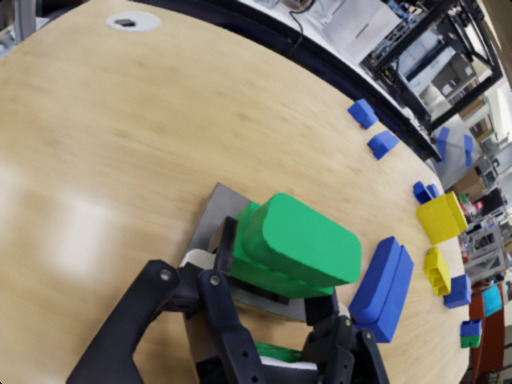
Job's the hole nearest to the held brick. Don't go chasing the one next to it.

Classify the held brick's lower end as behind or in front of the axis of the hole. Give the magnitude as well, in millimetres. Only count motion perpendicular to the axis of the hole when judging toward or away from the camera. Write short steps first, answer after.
Leading end at (261, 263), hole at (255, 268)
Gap along the axis ≈ 3.2 mm
Pushed straight in, it lands at (258, 264)
Its miss has a component of 4.7 px away from the viewer
Scale that way ≈ 1.3 px/mm
Offset = 4.7 / 1.3 = 3.6 mm
=> 3.6 mm behind
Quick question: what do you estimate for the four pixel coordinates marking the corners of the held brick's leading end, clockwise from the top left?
(226, 223), (301, 259), (293, 299), (209, 266)
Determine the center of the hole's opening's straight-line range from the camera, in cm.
14.9 cm
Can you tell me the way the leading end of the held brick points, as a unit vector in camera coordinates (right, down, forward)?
[-0.46, 0.44, 0.78]
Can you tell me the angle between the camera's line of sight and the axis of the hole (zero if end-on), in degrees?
29
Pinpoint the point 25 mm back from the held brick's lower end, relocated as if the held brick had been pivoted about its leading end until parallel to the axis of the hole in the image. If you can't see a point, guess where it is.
(282, 256)
